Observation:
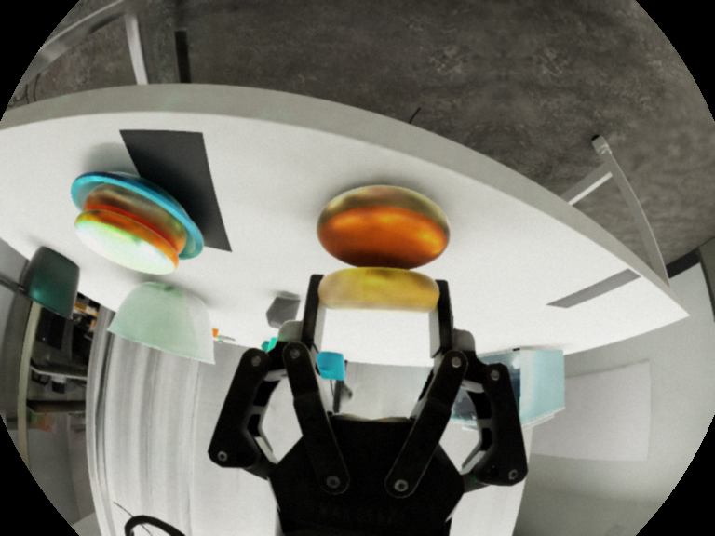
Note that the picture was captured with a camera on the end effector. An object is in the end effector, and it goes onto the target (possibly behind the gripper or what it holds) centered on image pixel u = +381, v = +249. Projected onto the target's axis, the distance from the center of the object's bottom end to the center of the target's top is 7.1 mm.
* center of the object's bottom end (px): [381, 276]
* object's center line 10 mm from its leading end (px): [380, 295]
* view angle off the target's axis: 61 deg
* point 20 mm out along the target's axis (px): [380, 288]
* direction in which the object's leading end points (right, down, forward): [0.06, -0.98, 0.21]
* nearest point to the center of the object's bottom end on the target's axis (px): [381, 262]
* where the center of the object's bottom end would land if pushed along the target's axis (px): [381, 264]

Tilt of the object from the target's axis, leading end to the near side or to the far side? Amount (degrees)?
12 deg to the near side

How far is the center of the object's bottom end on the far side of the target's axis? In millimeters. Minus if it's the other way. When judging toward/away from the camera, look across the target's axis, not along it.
17

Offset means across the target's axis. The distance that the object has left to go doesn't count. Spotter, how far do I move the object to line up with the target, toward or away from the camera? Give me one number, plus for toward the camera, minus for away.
+17 mm
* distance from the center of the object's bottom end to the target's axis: 17 mm
